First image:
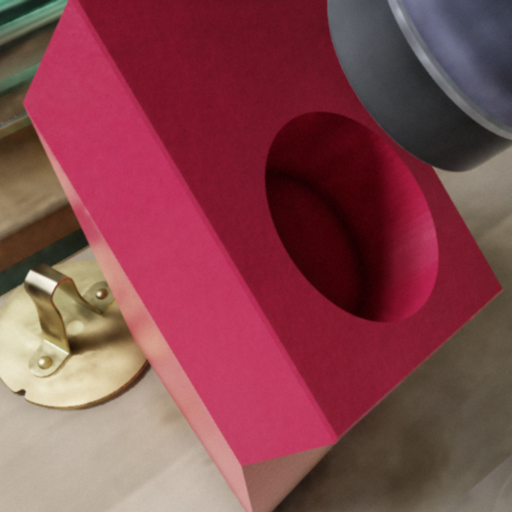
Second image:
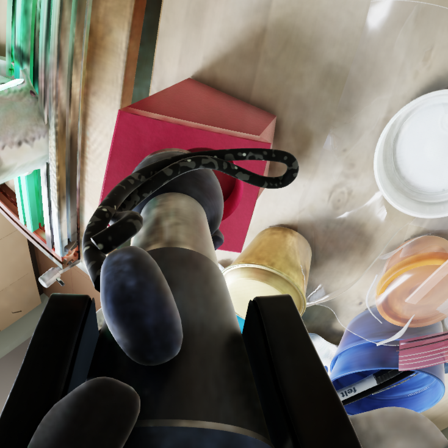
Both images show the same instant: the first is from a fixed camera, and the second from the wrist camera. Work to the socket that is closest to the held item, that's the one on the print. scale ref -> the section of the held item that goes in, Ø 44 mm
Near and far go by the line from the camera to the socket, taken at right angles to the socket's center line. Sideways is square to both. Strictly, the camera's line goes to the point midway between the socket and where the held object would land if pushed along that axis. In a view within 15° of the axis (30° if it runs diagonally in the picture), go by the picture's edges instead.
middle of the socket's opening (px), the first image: [360, 213]
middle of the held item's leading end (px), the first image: [415, 67]
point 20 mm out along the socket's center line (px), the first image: [432, 166]
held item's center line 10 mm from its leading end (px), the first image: [459, 31]
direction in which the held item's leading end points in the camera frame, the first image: [-0.58, 0.30, 0.76]
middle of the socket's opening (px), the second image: [201, 188]
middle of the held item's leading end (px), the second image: [173, 189]
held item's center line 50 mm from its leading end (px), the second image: [173, 227]
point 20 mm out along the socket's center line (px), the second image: [204, 198]
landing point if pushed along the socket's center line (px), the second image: [174, 176]
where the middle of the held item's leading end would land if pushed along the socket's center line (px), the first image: [328, 140]

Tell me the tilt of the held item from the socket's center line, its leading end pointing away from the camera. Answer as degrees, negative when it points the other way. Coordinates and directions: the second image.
0

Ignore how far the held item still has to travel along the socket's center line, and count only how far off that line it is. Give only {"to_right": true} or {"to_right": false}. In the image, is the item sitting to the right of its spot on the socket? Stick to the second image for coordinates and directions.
{"to_right": false}

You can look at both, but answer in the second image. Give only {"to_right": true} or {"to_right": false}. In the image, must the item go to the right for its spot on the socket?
{"to_right": true}

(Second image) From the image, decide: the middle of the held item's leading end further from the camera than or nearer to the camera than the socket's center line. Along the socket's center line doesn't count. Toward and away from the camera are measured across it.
nearer
